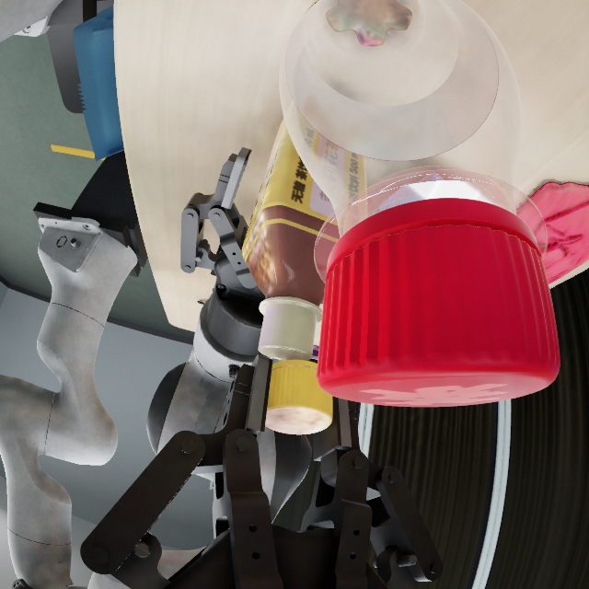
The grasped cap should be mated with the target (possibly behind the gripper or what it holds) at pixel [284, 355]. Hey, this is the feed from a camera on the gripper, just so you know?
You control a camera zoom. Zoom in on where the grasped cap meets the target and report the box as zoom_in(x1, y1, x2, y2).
zoom_in(210, 310, 360, 460)
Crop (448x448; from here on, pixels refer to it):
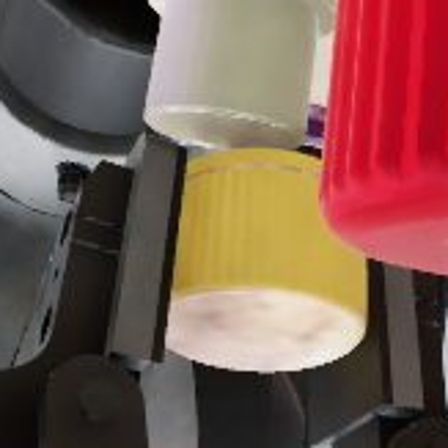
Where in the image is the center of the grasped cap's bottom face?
(262, 206)
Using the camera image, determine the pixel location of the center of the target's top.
(223, 134)
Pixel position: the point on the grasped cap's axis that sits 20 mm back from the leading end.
(256, 321)
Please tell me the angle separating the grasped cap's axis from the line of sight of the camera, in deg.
58°
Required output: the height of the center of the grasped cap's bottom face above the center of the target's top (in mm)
10.0 mm
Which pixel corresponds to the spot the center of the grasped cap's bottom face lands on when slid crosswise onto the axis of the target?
(213, 196)
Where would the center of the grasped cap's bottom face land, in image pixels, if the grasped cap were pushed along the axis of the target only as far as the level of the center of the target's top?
(270, 144)
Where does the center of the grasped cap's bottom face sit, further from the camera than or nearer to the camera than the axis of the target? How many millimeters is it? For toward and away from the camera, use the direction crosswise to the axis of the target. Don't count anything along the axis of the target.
Further, 2.3 mm
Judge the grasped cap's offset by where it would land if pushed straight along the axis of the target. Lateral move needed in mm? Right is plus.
-7.7 mm
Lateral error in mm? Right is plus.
7.7 mm
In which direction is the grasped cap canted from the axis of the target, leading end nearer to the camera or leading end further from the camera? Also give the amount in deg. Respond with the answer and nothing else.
Further, 23°
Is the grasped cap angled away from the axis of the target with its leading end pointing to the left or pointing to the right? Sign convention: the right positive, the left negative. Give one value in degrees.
-3
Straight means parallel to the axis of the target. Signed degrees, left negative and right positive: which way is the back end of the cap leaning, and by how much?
+3°
